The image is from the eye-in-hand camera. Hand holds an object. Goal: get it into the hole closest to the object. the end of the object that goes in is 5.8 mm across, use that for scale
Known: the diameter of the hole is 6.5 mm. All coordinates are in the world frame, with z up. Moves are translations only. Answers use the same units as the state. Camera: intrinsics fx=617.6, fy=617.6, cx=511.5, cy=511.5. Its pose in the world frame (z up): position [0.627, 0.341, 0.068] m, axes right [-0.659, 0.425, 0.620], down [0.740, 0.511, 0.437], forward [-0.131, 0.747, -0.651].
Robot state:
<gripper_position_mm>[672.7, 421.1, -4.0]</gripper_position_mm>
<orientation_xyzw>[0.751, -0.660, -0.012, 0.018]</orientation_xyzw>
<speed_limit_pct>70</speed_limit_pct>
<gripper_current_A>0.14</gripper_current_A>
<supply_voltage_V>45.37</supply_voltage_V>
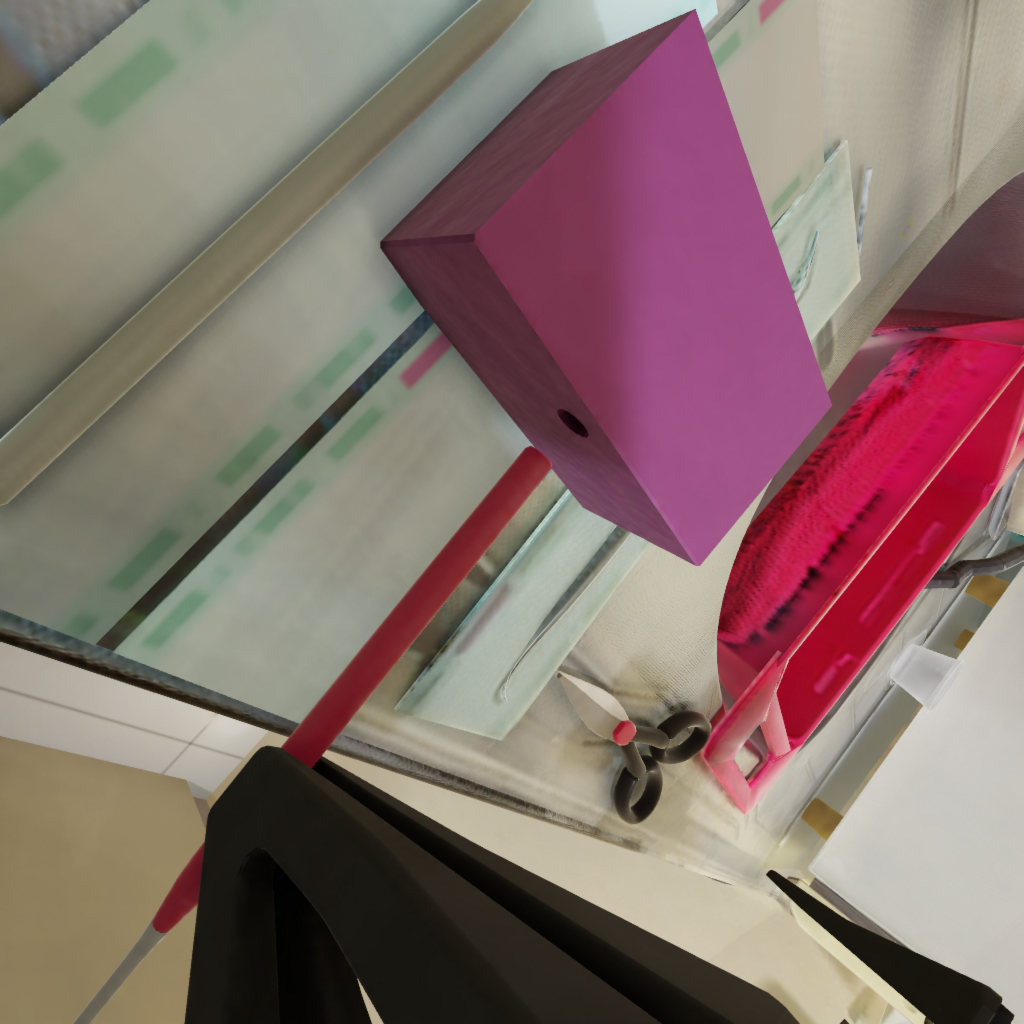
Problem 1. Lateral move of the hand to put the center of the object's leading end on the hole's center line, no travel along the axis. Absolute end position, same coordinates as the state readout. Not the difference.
[672.7, 419.0, -1.6]

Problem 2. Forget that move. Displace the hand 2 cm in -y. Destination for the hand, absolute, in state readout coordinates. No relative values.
[672.7, 401.1, -4.0]
